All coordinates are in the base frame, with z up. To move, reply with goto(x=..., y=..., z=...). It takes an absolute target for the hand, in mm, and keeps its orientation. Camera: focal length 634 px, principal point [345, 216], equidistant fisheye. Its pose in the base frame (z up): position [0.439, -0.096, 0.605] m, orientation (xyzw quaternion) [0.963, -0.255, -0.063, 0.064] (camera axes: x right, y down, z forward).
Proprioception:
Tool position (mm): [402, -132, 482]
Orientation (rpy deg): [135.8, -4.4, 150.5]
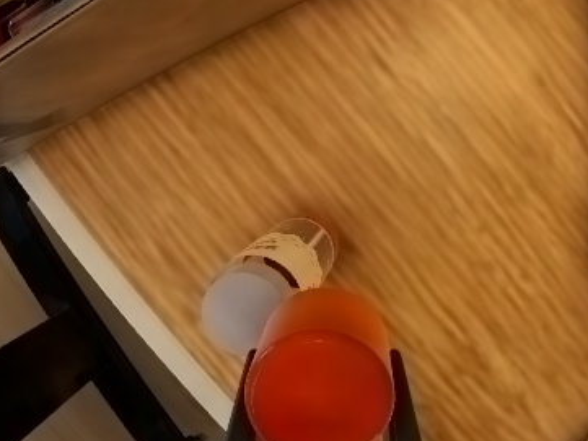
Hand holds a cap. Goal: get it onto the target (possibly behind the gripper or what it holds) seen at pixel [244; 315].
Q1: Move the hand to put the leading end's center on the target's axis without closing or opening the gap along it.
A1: goto(x=383, y=-120, z=482)
